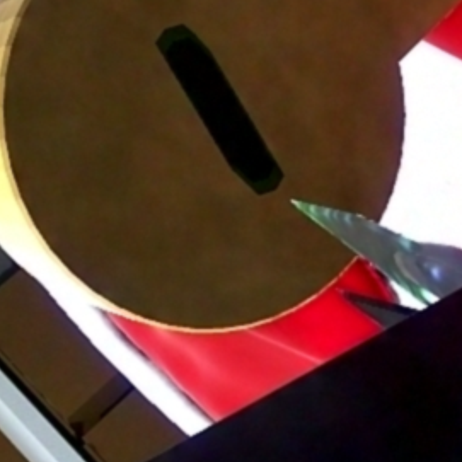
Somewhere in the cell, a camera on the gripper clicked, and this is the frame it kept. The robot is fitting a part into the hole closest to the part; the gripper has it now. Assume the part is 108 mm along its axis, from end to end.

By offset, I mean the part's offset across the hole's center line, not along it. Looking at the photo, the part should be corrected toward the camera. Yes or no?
Yes
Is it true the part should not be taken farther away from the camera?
Yes
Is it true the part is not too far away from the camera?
No
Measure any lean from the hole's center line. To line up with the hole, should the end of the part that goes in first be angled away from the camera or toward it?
toward
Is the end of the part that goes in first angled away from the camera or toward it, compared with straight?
away
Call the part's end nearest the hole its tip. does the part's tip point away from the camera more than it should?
yes
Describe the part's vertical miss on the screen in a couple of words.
Too far down
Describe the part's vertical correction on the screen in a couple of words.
Move it up
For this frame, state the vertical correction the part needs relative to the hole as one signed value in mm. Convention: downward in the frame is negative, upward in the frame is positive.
+17 mm
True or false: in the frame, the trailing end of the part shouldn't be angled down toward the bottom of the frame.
True
